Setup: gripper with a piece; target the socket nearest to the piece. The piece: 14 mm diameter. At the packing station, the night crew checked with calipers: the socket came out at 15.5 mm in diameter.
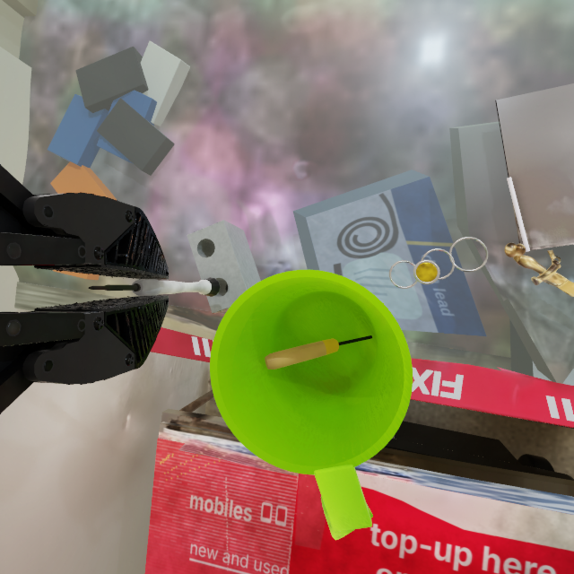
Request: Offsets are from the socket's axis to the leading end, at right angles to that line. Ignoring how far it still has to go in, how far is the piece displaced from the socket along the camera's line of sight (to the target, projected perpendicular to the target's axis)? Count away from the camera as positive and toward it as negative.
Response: -4.5 mm
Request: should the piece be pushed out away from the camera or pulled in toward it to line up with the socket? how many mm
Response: pushed out away from the camera, 4.5 mm
